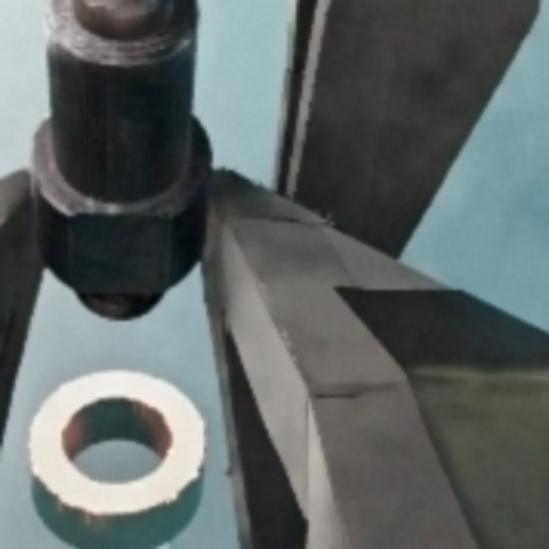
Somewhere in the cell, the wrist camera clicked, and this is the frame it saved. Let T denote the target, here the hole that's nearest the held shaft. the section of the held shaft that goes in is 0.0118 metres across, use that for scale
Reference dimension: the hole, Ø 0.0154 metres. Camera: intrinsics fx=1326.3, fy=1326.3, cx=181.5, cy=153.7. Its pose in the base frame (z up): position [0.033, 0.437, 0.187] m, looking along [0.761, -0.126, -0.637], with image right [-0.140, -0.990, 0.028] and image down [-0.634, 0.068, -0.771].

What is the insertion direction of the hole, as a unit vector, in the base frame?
[0.00, 0.00, -1.00]
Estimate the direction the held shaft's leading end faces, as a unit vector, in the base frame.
[0.19, -0.02, -0.98]
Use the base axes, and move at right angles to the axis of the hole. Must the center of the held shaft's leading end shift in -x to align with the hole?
No
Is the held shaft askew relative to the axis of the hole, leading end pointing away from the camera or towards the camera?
Away
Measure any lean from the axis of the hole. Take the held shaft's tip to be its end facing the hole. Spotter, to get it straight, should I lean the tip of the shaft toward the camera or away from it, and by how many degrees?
Toward the camera, 11.1°
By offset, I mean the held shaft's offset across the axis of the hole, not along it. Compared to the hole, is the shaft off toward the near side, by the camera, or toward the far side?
Toward the near side, 1.6 mm.
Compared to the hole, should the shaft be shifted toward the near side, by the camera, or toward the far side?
Toward the far side, 1.6 mm.
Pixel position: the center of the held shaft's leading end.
(119, 286)
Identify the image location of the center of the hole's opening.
(117, 438)
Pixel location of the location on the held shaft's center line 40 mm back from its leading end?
(119, 66)
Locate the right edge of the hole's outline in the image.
(172, 438)
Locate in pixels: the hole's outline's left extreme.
(62, 439)
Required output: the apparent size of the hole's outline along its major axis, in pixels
109 px
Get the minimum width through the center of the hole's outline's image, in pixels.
87 px
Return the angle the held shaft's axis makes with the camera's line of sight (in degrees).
33.6°
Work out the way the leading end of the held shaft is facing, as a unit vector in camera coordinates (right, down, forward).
[-0.04, 0.63, 0.77]
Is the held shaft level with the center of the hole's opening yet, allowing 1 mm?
No
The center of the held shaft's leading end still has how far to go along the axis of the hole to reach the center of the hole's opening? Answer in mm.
32.0 mm
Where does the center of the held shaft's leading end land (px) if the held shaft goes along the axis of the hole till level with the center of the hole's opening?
(119, 447)
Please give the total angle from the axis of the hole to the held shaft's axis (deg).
11.1°
